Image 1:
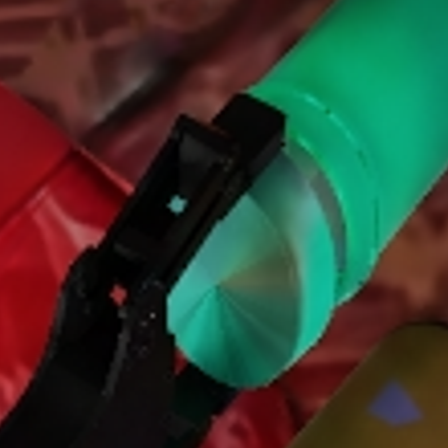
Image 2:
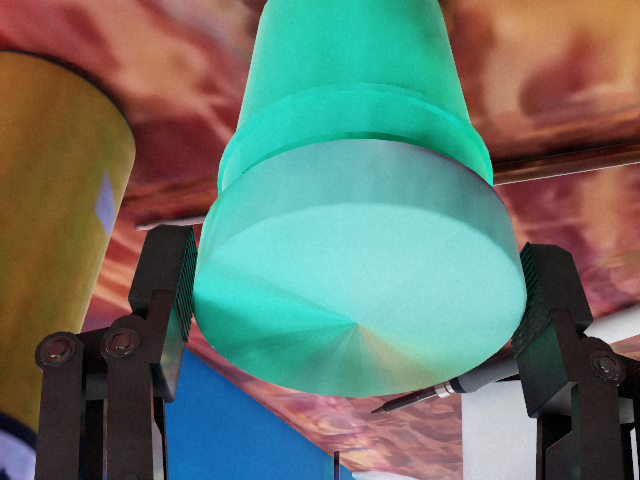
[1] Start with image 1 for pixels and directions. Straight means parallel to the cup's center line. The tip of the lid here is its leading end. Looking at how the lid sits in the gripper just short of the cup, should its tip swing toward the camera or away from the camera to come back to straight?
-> Its tip should swing 2° away from the camera.
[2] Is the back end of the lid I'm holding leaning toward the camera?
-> No.
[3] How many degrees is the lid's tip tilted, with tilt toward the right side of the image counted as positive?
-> 4°
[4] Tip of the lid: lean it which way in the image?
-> Left
